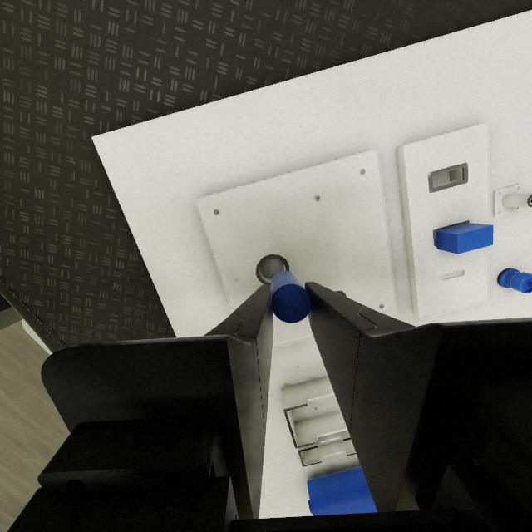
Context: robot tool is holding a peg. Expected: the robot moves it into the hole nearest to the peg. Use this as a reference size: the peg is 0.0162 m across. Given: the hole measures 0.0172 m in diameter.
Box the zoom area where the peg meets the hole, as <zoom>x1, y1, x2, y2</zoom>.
<zoom>210, 230, 340, 360</zoom>
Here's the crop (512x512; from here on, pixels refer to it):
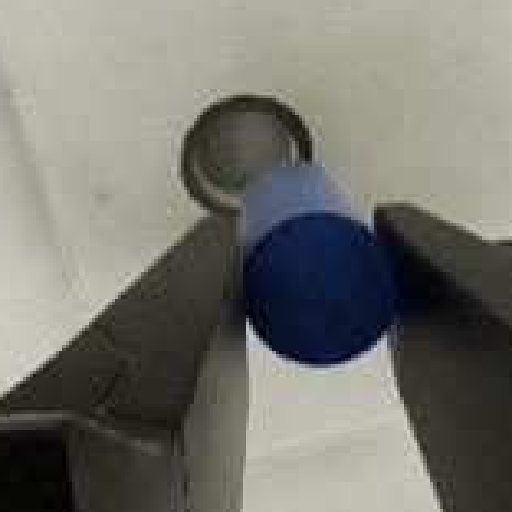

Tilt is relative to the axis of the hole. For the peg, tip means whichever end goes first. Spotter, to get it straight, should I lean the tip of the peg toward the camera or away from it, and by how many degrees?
Toward the camera, 10°

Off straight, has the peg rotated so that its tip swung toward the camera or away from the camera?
Away from the camera

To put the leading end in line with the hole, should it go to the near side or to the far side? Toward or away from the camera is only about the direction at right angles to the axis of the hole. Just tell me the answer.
Near side

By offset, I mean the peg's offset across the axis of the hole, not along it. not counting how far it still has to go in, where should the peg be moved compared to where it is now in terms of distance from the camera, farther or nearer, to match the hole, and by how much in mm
nearer, 7.1 mm

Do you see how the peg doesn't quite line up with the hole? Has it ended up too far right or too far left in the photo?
It's ended up too far right.

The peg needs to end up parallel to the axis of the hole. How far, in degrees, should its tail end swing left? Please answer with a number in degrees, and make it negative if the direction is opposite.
0
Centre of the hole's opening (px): (246, 161)
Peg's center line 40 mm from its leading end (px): (313, 270)
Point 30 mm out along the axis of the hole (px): (263, 224)
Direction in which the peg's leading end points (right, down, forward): [0.02, -0.09, 1.00]
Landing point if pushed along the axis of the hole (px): (284, 191)
